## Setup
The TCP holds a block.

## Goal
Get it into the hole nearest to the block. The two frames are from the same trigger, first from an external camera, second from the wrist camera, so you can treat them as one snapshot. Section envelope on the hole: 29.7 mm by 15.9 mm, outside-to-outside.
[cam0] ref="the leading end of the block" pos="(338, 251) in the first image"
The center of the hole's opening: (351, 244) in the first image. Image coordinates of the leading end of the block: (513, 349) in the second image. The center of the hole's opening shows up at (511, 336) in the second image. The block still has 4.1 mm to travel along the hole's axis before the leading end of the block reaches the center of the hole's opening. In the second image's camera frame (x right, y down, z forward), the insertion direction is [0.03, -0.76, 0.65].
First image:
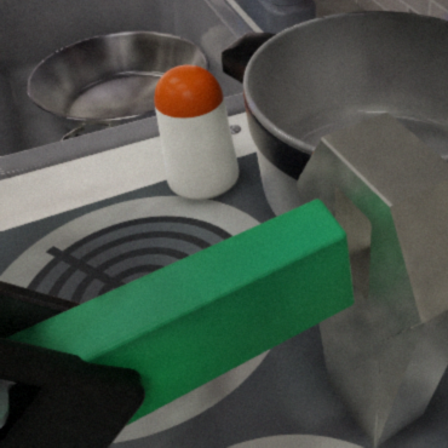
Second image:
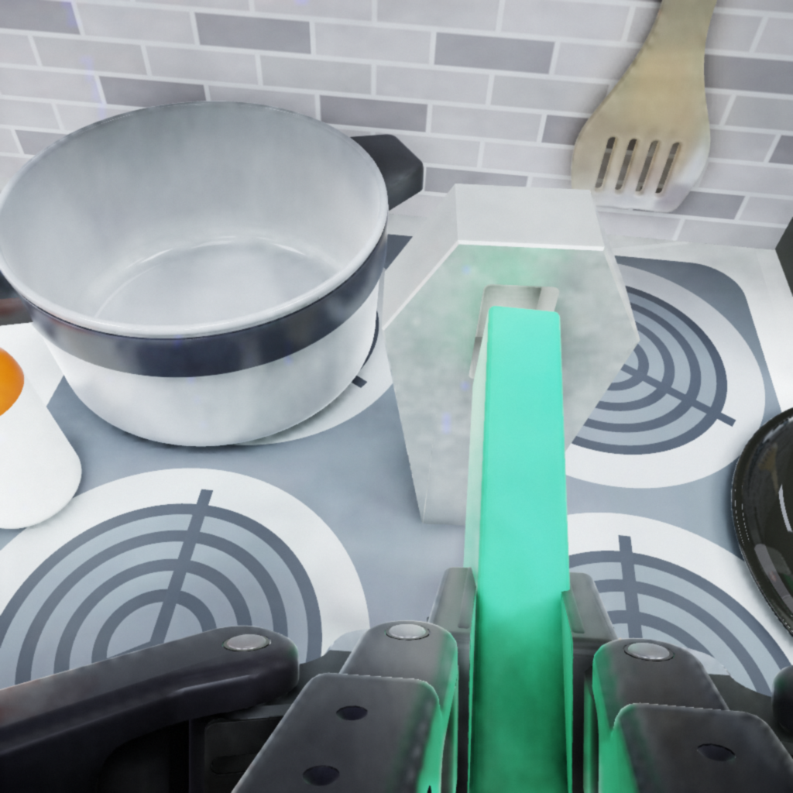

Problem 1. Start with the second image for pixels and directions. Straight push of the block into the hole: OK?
Not yet. Swing the block's tail end 5.3° to the right and 4.3° nearer to the camera, pivoting on its leading end. Then slide it straight in.

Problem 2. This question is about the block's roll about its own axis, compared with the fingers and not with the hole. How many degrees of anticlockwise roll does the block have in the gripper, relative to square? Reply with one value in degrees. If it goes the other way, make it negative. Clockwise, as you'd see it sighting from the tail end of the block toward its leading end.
-9.4

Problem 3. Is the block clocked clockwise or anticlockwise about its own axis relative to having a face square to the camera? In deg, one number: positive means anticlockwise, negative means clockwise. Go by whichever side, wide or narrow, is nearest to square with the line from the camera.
-9.0
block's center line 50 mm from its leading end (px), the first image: (140, 349)
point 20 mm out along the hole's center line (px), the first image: (282, 279)
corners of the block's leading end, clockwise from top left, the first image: (319, 194), (348, 233), (356, 305), (330, 267)
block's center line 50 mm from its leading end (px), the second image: (510, 565)
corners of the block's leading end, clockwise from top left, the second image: (489, 302), (561, 309), (534, 390), (472, 383)
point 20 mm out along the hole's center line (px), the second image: (518, 405)
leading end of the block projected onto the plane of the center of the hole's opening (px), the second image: (511, 336)
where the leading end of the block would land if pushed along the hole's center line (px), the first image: (352, 245)

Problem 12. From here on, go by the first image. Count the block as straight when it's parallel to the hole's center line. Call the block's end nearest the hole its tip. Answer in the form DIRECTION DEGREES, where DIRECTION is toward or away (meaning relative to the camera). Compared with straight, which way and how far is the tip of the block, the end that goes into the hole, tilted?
toward 6.9
